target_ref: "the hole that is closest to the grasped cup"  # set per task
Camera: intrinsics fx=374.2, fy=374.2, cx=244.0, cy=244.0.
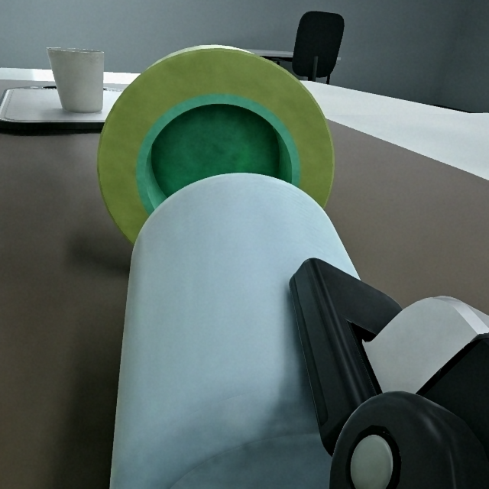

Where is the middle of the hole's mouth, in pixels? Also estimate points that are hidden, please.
(220, 180)

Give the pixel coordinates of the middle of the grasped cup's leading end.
(238, 275)

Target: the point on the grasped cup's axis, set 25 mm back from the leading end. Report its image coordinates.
(246, 316)

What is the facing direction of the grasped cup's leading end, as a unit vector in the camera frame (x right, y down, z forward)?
[-0.11, -0.43, 0.90]

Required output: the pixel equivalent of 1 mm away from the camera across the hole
1.7

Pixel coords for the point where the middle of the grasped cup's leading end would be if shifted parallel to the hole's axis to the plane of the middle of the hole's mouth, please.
(222, 190)

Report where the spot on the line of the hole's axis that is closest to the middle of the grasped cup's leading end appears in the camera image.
(235, 262)

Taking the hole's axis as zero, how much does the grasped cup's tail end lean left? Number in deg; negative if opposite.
0

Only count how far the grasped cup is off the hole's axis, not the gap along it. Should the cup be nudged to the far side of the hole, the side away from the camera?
No

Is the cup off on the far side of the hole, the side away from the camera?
Yes

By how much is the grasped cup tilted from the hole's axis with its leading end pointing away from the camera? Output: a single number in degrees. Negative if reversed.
5

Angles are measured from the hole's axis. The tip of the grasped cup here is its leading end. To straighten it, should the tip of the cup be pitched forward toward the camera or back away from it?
The tip should be pitched forward toward the camera.
